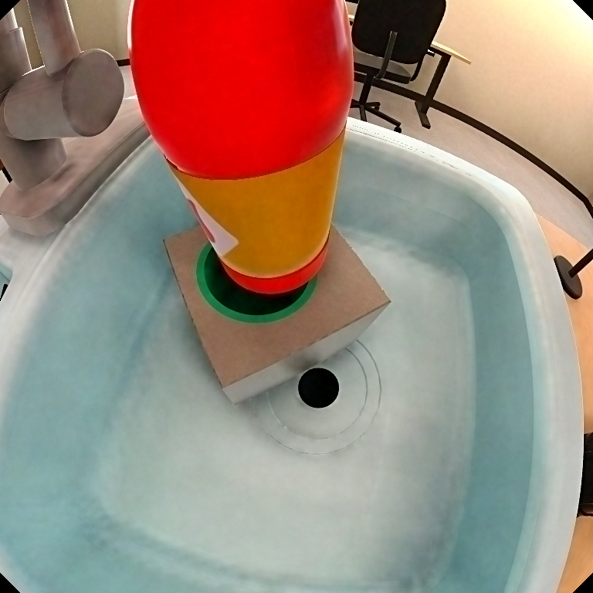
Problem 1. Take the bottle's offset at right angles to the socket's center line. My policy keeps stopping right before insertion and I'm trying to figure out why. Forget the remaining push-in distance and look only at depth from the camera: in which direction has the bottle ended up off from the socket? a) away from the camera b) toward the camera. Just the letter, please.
a
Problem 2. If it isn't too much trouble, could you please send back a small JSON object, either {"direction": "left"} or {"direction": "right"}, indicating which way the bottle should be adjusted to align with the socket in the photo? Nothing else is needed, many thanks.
{"direction": "left"}
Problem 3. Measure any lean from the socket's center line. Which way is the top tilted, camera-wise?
Toward the camera.
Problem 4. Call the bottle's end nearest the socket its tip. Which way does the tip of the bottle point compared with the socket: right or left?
Right
